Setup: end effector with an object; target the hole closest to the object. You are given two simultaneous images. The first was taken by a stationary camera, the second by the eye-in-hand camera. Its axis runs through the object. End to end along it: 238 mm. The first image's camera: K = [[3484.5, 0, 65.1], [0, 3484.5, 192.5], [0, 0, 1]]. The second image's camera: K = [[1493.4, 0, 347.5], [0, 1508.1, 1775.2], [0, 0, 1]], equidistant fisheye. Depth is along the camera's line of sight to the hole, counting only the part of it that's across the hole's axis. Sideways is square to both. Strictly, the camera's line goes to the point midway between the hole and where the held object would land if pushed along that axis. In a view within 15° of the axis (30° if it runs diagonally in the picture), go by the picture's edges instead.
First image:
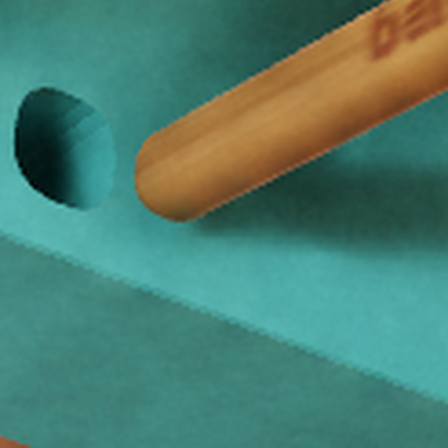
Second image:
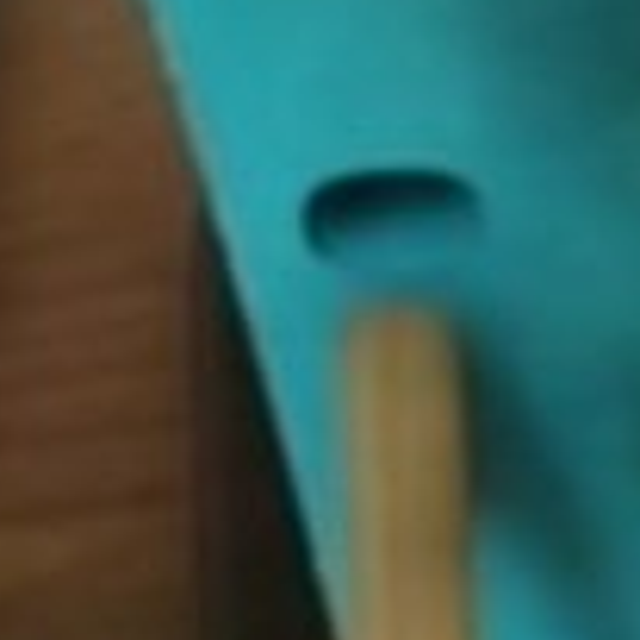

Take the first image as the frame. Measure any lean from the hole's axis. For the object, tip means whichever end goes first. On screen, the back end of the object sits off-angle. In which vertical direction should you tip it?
Up
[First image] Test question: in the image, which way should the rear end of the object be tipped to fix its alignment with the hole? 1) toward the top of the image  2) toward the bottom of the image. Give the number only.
1
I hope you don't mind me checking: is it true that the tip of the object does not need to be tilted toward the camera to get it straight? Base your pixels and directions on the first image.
Yes
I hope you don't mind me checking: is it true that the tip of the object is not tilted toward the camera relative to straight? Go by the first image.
No
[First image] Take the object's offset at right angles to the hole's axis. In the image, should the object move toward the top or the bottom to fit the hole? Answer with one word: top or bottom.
top
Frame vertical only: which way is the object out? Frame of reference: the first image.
Toward the bottom
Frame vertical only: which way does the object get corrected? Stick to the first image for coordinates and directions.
Toward the top
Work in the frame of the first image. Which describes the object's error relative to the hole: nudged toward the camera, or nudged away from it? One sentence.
It's nudged away from the camera.
